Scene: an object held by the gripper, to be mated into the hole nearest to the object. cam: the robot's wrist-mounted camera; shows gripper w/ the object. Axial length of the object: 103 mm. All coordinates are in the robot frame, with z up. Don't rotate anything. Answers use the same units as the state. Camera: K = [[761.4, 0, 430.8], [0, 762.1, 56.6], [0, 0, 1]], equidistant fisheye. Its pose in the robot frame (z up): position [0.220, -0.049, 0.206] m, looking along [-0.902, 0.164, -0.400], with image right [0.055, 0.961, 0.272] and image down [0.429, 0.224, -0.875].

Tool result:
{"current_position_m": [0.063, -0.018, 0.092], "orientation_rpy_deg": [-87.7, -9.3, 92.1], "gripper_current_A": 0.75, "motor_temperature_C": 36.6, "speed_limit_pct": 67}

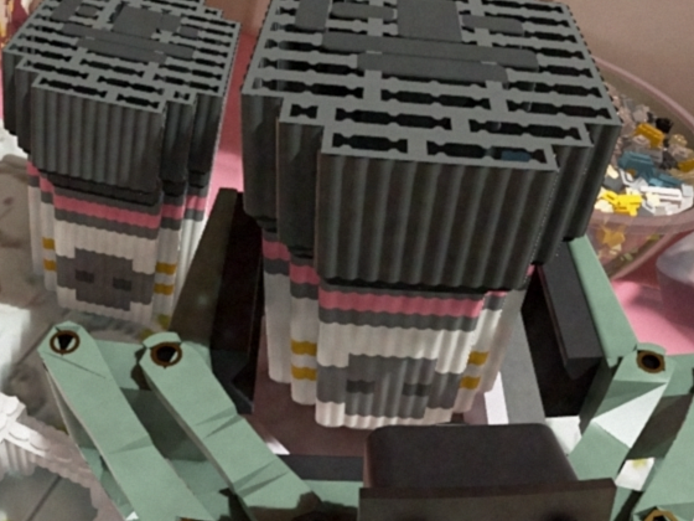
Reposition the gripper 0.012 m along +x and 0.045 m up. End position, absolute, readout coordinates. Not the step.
[0.075, -0.018, 0.137]

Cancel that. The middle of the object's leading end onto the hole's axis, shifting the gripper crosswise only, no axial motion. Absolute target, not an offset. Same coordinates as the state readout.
[0.072, -0.019, 0.092]
